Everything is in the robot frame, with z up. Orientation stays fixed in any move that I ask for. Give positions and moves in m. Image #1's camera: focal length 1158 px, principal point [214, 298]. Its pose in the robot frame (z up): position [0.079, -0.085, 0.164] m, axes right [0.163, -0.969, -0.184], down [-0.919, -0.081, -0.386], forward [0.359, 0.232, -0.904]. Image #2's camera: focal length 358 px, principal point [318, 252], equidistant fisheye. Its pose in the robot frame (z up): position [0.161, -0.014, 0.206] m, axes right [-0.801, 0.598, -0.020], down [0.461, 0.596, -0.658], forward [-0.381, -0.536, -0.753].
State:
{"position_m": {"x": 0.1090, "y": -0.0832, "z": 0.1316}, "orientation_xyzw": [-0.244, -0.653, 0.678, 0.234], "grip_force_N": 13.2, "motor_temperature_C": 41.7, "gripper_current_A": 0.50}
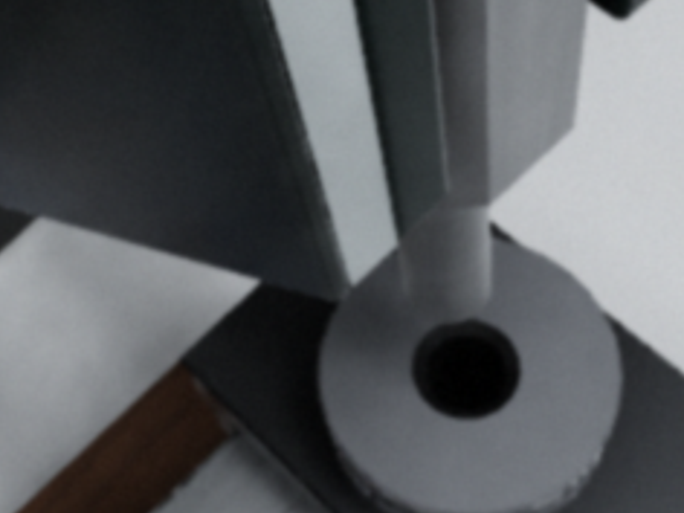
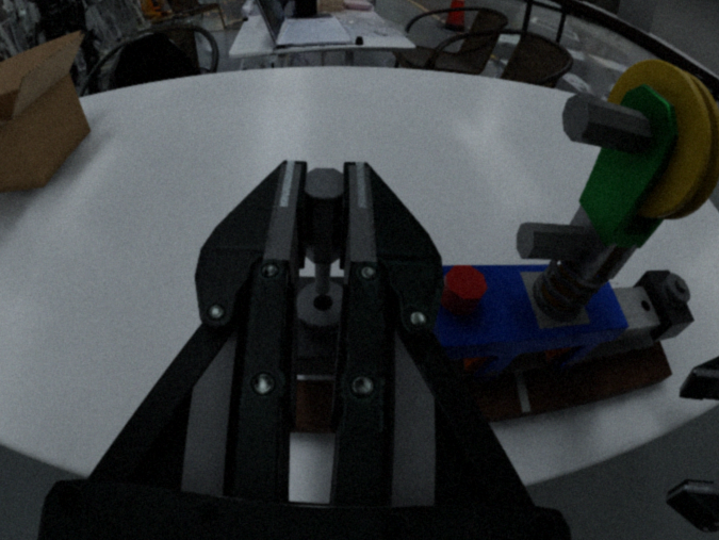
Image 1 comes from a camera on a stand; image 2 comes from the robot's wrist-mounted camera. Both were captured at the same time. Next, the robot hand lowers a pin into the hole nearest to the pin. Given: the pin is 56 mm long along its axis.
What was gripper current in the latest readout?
0.50 A

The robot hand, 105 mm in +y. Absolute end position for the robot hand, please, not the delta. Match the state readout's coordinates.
{"x": 0.1090, "y": 0.0218, "z": 0.1316}

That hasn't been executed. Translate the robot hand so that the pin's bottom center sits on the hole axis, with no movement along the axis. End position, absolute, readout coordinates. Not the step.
{"x": 0.1076, "y": -0.0847, "z": 0.1316}
